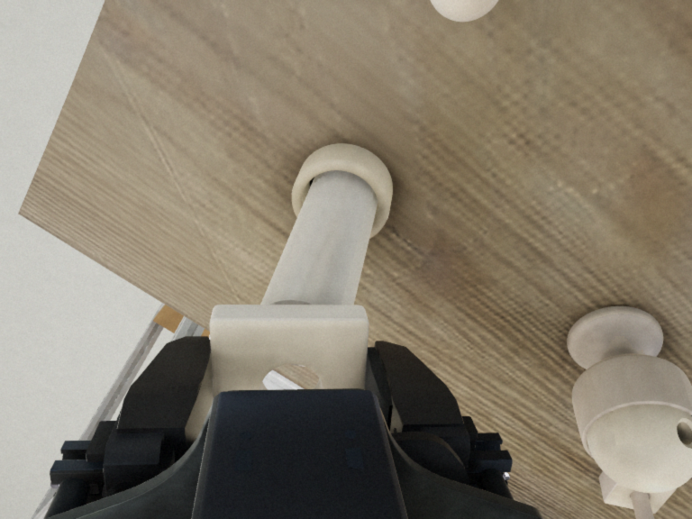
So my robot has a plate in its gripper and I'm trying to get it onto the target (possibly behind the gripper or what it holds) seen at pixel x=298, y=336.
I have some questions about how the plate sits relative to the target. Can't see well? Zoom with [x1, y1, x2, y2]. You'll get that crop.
[190, 210, 430, 450]
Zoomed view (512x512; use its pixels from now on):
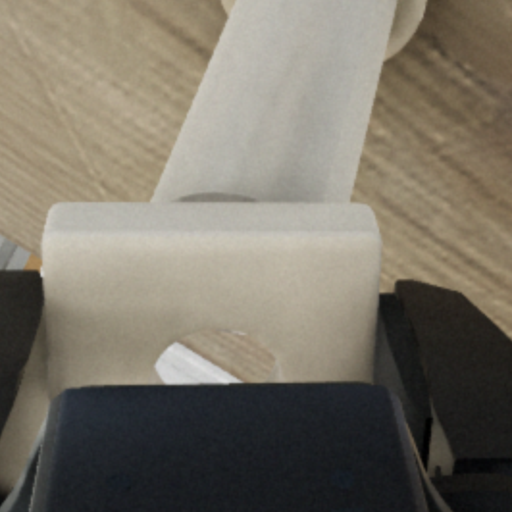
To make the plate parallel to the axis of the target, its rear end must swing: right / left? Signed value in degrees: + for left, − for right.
+10
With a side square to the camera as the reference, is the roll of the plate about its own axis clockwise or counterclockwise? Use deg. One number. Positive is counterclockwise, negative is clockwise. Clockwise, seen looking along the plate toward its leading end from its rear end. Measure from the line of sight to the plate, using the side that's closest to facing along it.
-2
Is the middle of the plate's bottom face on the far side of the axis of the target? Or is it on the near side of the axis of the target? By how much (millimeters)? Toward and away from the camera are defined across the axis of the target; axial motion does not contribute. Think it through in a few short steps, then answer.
Leading end at [212, 345], target at [230, 270]
Gap along the axis ≈ 12.7 mm
Pushed straight on, it lands at [232, 280]
Its miss has a component of 9.8 px to the far side
Scale that way ≈ 4.66 px/mm
Offset = 9.8 / 4.66 = 2.1 mm
Answer: 2.1 mm to the far side
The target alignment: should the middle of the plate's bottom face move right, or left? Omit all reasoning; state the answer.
Left
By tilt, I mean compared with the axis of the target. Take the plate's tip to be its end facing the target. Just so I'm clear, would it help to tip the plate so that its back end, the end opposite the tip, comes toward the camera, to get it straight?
No
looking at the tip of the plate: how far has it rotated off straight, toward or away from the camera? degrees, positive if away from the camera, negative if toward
+19°
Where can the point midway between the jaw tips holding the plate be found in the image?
[212, 337]
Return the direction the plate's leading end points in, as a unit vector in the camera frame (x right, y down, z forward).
[-0.10, -0.37, 0.92]
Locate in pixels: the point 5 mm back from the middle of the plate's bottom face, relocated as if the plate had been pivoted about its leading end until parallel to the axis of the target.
[204, 373]
